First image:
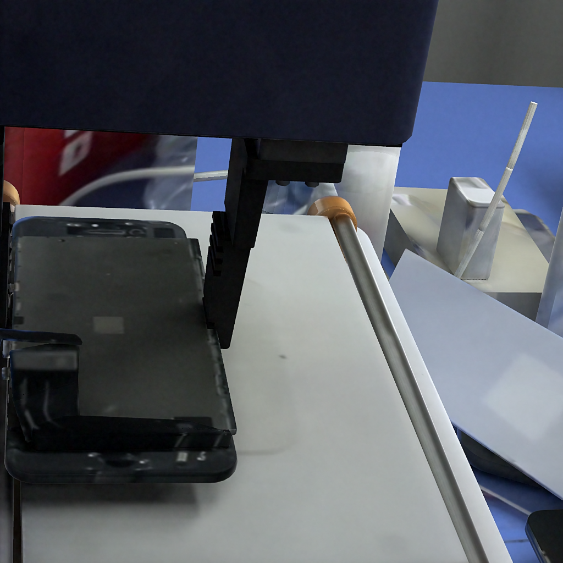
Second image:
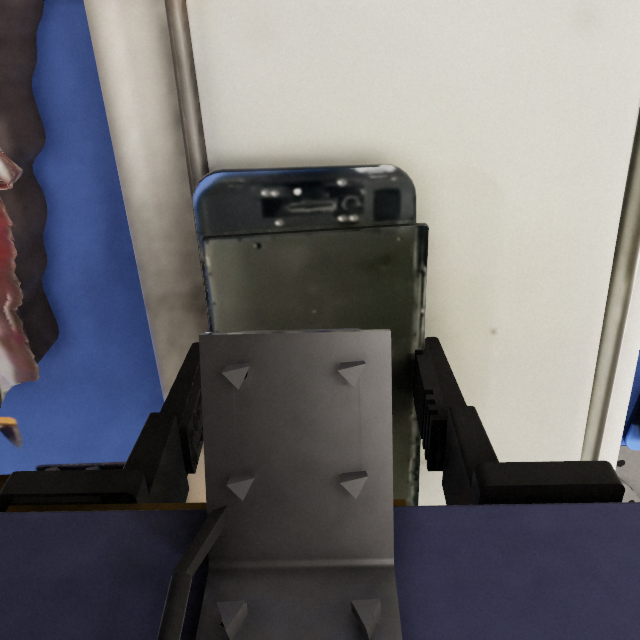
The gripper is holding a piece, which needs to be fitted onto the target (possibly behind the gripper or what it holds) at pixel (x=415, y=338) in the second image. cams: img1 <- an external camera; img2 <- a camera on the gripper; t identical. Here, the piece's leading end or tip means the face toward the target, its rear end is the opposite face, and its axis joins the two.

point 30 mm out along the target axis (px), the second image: (429, 393)
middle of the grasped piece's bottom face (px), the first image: (109, 339)
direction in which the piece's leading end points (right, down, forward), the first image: [-0.12, 0.85, 0.52]
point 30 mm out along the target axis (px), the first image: (216, 271)
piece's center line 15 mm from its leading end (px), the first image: (112, 295)
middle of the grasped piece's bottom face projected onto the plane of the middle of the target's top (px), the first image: (107, 371)
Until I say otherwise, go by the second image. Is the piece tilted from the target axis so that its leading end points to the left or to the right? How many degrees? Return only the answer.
0°
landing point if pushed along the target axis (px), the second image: (317, 365)
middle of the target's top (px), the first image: (206, 357)
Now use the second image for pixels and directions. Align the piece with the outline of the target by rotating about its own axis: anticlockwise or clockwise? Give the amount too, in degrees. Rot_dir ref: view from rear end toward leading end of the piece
1° anticlockwise
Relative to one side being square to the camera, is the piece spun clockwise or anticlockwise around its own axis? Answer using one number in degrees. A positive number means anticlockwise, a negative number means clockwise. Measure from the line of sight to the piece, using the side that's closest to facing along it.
4
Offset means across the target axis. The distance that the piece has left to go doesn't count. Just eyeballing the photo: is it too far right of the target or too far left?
It's too far left.
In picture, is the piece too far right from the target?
No
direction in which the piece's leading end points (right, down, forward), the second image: [0.01, -0.47, 0.88]
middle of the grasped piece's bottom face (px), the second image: (316, 384)
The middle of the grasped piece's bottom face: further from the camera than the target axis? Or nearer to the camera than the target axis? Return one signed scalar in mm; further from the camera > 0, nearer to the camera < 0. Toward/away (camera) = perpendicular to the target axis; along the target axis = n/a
6
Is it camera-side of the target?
No.
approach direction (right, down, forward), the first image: [-0.12, 0.86, 0.49]
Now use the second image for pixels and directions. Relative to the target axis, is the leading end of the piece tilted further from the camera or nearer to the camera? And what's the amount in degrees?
2° nearer
